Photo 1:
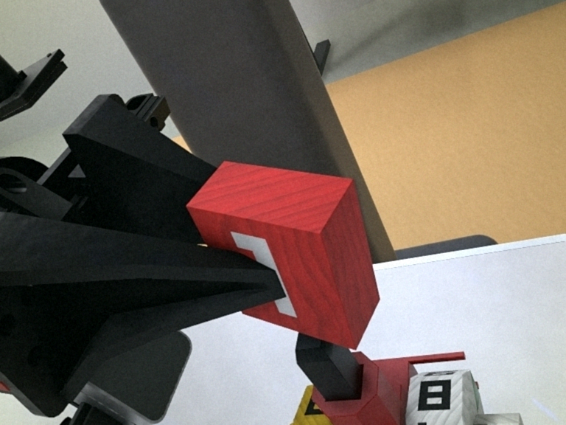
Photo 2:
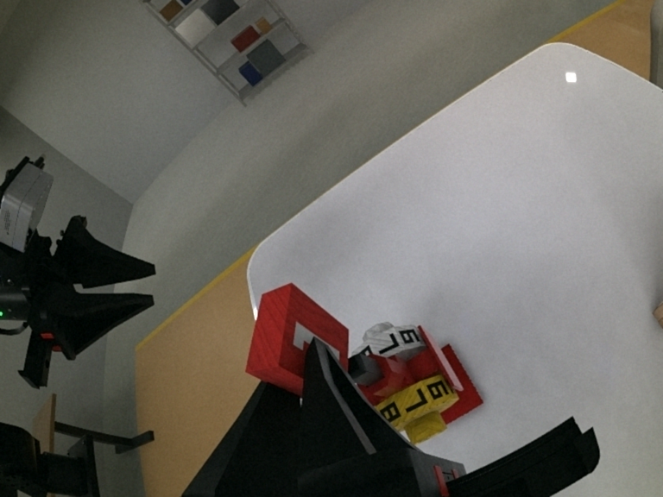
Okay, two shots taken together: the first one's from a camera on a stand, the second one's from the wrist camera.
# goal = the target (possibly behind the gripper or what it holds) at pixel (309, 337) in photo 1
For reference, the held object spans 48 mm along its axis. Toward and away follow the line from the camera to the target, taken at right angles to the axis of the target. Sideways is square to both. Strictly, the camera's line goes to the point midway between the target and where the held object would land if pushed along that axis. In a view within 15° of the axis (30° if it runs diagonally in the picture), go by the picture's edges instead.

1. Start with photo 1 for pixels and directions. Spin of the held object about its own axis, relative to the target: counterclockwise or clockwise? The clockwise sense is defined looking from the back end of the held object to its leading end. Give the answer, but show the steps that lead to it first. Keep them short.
Across its leading end, its midline runs from x=256, y=291 to x=368, y=324
Matched to the target, that would run from x=250, y=303 to x=373, y=310
So it's rolled about 14° clockwise
So: Clockwise
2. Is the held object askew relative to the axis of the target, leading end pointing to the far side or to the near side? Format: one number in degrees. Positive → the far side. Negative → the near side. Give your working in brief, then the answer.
Leading end at x=309, y=306
30 mm back along its center line: x=284, y=241
If it were straight, that would be at x=265, y=242
The difference has a component of 8.5 px to the near side
At about 2.17 px/mm, that's 8.5 / 2.17 = 3.9 mm
Its back end leans asin(3.9 / 30) = 7° that way, so its leading end points to the far side
So: 7
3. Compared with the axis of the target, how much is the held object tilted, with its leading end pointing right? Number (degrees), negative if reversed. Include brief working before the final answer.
Leading end at x=309, y=306
30 mm back along its center line: x=284, y=241
If it were straight, that would be at x=265, y=242
The difference has a component of 16.4 px right
At about 3.62 px/mm, that's 16.4 / 3.62 = 4.5 mm
Its back end leans asin(4.5 / 30) = 9° that way, so its leading end points left
So: -9
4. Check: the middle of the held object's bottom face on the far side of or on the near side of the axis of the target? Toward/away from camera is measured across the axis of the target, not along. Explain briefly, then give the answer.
Photo 1: leading end at x=309, y=306, target at x=309, y=337
Photo 2: leading end at x=332, y=366, target at x=350, y=365
Let g be the gap along the axis, d the offset away from photo 1's camera, and s the offset to the right in photo 1
s ≈ 5.3 mm
In photo 1 it looks 7.4 mm out along the axis: 0.68 g + 0.73 d - 0.02 s = 7.4
In photo 2 it looks 3.4 mm across the axis (down is positive): 0.99 d - 0.14 s = 3.4
Solving: g = 6.5 mm, d = 4.2 mm
So: Far side
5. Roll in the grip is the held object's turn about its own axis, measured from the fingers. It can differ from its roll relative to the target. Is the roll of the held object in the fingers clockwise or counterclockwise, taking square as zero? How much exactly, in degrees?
15° clockwise
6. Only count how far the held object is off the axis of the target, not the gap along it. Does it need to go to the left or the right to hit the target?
left
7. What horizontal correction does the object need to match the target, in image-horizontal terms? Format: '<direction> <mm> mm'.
left 5.3 mm
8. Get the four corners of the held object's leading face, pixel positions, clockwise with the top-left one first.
x=270, y=270, x=380, y=299, x=356, y=351, x=241, y=314
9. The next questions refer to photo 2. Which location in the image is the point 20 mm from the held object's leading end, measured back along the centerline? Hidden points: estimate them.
x=309, y=352
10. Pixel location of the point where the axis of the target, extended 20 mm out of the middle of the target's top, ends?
x=330, y=358
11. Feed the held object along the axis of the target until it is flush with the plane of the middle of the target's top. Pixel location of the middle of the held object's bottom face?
x=339, y=368
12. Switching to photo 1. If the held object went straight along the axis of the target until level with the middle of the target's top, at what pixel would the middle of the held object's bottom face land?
x=317, y=319
